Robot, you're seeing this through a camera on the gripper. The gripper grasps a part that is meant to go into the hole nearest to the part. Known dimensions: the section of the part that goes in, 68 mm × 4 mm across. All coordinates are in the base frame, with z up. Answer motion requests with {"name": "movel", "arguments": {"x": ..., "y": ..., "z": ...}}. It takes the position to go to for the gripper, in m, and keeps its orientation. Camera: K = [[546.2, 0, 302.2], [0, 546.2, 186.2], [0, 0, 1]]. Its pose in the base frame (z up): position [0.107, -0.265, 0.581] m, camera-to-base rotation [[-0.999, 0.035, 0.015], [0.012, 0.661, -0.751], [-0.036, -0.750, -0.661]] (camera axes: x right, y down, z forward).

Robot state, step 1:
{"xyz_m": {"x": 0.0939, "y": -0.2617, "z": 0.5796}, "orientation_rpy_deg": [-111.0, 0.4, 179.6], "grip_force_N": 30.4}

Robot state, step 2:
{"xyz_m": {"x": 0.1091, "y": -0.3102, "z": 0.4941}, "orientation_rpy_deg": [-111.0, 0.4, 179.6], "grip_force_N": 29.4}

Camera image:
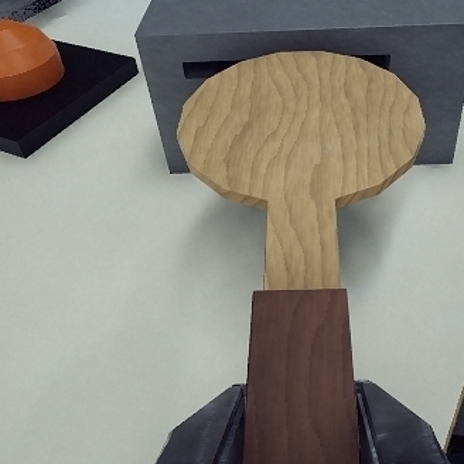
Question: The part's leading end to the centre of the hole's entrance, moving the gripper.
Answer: {"name": "movel", "arguments": {"x": 0.1140, "y": -0.3141, "z": 0.4884}}

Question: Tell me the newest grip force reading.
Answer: 29.4 N

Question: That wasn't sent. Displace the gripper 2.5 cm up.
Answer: {"name": "movel", "arguments": {"x": 0.1091, "y": -0.3102, "z": 0.5191}}
